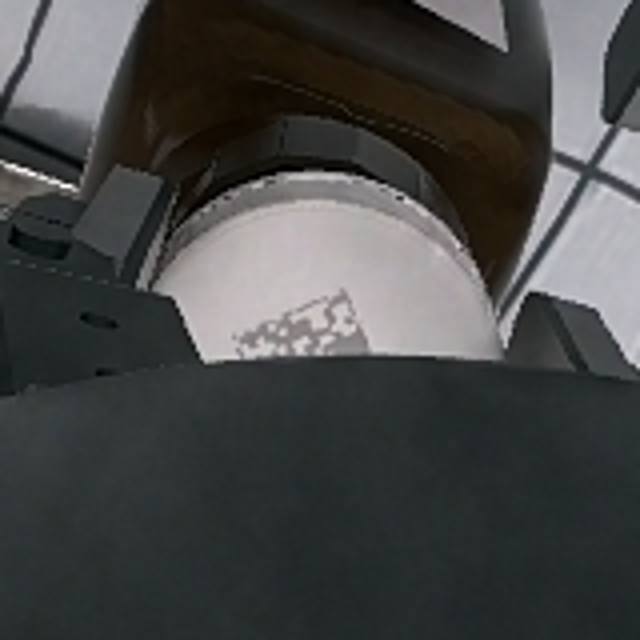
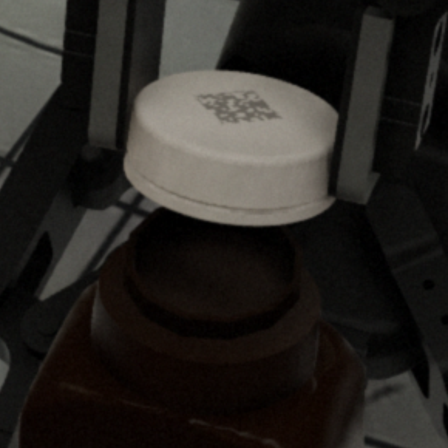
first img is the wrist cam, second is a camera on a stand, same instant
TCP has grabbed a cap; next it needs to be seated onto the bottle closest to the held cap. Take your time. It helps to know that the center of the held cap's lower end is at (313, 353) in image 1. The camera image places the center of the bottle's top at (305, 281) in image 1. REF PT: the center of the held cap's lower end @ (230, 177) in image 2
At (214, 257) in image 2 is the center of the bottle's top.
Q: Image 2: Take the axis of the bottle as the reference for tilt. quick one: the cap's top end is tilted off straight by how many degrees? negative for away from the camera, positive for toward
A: -17°
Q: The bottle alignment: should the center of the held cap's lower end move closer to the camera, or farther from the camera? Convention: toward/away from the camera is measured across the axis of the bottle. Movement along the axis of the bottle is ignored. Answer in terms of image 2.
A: Closer
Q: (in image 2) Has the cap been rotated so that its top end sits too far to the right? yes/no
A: yes
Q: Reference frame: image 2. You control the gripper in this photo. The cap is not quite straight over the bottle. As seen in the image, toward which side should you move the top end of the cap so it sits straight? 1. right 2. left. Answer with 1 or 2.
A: 2
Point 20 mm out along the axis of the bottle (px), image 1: (292, 378)
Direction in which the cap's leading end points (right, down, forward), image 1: [-0.01, -0.04, 1.00]
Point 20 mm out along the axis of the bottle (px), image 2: (219, 177)
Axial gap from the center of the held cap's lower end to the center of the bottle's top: 18.3 mm
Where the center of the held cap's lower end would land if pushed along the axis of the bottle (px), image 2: (225, 249)
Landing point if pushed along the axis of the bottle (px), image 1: (323, 266)
